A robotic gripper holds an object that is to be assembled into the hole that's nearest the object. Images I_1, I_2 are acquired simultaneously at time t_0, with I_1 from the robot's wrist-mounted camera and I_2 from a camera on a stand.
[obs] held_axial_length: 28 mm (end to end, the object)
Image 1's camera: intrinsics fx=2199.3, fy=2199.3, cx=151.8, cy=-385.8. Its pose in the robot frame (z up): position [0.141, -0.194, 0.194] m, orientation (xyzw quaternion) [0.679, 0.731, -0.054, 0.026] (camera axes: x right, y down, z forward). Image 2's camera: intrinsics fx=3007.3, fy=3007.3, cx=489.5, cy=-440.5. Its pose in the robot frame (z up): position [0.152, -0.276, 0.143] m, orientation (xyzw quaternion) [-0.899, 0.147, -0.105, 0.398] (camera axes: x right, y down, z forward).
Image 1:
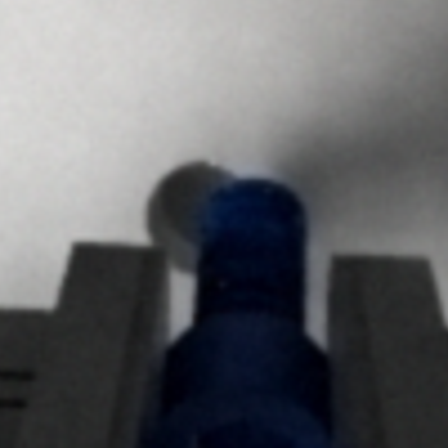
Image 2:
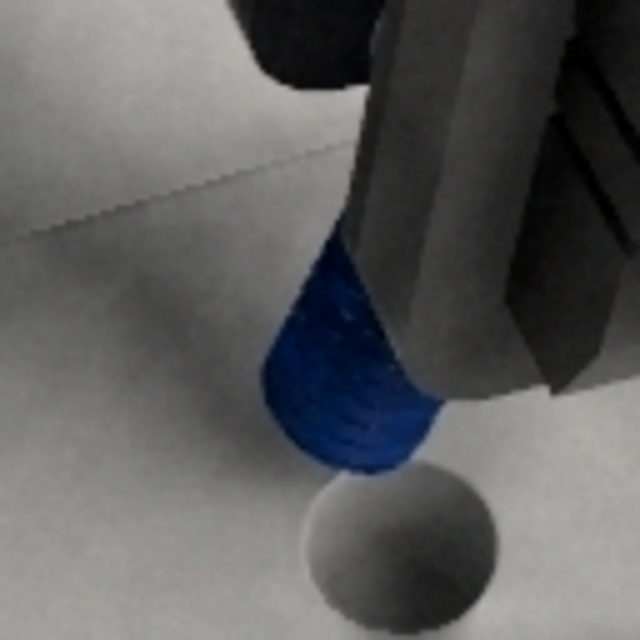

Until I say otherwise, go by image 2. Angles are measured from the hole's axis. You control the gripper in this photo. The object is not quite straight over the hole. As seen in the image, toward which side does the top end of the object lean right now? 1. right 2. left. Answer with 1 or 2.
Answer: 1

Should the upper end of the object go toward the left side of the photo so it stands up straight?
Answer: Yes

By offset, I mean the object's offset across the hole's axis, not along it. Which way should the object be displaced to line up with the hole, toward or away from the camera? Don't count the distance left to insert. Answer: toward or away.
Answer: toward

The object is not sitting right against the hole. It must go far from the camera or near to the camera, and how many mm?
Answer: Near to the camera, by 3.4 mm.

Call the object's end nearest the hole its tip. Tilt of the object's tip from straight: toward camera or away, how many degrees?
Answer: Toward, 12°
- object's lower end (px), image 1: (254, 218)
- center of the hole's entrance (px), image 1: (202, 219)
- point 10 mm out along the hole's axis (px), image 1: (190, 249)
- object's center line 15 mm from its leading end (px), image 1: (248, 340)
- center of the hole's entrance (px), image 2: (400, 542)
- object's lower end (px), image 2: (340, 408)
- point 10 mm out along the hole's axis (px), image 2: (412, 423)
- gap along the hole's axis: 5.5 mm
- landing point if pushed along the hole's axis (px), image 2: (335, 472)
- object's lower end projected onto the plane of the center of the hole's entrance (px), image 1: (258, 203)

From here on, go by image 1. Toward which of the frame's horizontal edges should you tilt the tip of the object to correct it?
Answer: Toward the bottom edge

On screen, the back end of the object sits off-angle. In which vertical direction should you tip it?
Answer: Up
